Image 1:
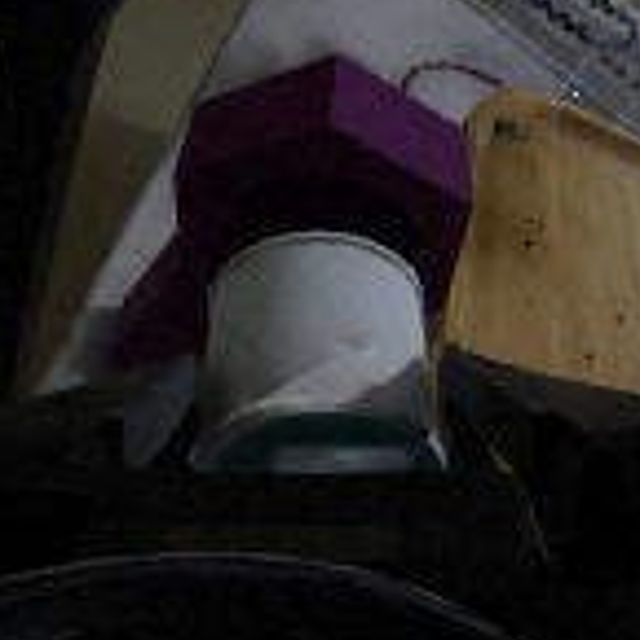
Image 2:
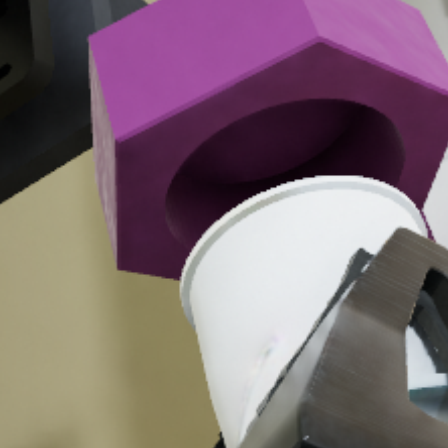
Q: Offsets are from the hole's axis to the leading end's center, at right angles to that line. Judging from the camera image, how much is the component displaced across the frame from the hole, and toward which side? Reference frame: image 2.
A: 2.3 mm toward the left
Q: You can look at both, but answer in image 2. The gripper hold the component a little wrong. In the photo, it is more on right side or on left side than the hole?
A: Left side
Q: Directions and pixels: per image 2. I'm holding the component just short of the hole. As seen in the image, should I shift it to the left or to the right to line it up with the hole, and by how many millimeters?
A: To the right, 2.3 mm
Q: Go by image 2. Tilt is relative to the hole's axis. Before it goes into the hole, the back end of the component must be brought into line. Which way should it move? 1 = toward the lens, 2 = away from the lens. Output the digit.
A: 2
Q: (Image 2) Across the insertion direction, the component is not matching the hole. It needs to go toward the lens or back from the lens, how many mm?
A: Back from the lens, 5.0 mm.
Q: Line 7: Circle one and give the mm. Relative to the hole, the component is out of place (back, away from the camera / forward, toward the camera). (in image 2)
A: Forward, toward the camera, 5.0 mm
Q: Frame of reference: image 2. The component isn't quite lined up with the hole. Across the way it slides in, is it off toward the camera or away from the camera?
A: toward
